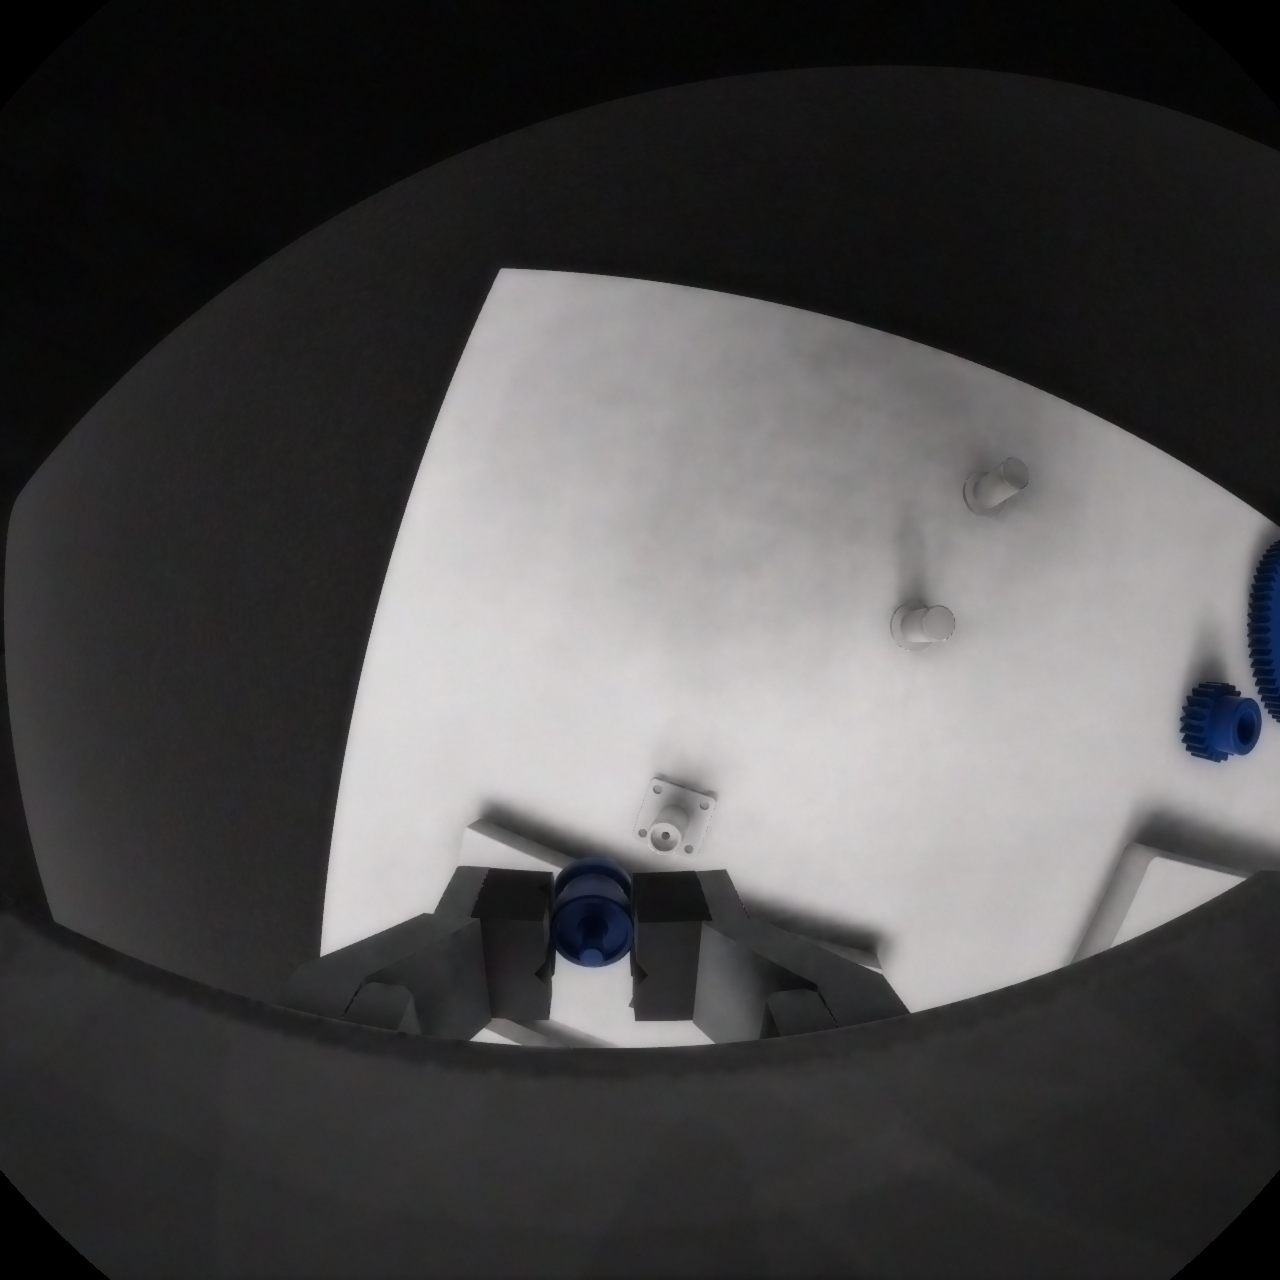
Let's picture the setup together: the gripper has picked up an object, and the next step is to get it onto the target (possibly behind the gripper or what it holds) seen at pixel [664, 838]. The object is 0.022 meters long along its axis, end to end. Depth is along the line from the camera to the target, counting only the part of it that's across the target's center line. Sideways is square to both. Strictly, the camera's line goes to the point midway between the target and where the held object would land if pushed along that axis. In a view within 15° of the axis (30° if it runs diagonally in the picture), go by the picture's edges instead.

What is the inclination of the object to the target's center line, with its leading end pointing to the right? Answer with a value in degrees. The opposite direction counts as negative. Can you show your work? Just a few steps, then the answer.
Leading end at (593, 893)
20 mm back along its center line: (592, 949)
If it were straight, that would be at (556, 946)
The difference has a component of 32.3 px to the right
At about 6.99 px/mm, that's 32.3 / 6.99 = 4.6 mm
Its tail end leans asin(4.6 / 20) = 13° that way, so its leading end points to the left
=> -13
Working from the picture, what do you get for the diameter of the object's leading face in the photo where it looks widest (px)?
81
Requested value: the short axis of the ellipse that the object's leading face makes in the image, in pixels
71
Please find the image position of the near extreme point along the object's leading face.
(611, 860)
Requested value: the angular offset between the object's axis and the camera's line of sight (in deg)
25
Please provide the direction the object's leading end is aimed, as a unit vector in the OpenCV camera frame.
[-0.07, 0.01, 1.00]
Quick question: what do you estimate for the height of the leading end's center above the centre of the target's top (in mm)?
32.9
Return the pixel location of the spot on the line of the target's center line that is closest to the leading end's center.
(634, 898)
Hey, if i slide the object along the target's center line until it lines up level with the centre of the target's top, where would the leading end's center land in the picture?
(632, 835)
